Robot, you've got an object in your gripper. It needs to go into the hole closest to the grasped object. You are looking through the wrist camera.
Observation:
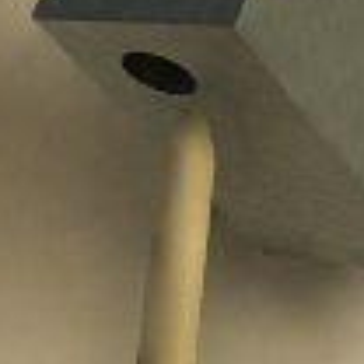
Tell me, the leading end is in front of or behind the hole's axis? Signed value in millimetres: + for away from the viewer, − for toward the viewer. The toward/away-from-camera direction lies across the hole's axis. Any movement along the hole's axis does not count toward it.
1.2
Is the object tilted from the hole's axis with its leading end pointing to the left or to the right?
Left
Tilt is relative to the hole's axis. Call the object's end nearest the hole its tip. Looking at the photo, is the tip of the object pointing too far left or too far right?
It's pointing too far left.
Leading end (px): (193, 110)
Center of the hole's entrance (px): (159, 73)
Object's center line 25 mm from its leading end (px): (167, 341)
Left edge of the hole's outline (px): (121, 58)
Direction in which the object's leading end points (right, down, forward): [0.12, -0.94, 0.32]
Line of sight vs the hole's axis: 67°
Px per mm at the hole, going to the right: 9.7
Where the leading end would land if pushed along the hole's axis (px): (199, 94)
